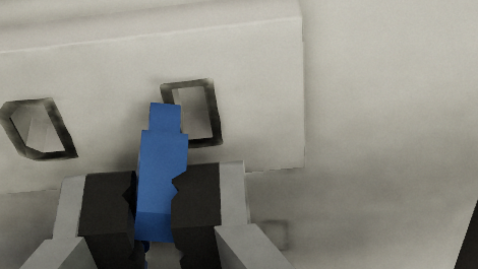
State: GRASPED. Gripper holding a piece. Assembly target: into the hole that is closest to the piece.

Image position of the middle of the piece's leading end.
(161, 132)
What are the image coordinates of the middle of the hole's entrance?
(193, 115)
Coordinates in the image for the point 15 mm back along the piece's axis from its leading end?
(159, 183)
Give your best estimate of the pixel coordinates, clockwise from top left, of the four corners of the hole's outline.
(170, 89), (203, 85), (213, 139), (183, 142)
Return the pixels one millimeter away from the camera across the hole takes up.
2.8
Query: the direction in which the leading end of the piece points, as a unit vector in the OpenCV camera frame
[0.02, -0.70, 0.71]
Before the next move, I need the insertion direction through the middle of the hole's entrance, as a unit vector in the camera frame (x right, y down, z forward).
[0.01, -0.75, 0.66]
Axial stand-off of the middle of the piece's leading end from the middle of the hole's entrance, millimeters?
4 mm
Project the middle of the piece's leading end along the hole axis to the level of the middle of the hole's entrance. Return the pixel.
(161, 118)
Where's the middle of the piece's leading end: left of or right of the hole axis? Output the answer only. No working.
Left
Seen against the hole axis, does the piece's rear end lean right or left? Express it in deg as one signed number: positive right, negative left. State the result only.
-1
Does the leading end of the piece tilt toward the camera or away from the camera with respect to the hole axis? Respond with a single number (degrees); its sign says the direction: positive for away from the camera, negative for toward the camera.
4
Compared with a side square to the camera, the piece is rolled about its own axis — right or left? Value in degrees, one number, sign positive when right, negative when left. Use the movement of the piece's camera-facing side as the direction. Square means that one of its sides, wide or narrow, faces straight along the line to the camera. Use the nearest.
5
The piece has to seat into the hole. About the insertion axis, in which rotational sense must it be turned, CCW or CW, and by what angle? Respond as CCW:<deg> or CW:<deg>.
CCW:16
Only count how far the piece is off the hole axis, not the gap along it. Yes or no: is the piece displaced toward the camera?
No
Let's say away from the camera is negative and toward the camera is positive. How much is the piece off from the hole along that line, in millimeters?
-1 mm
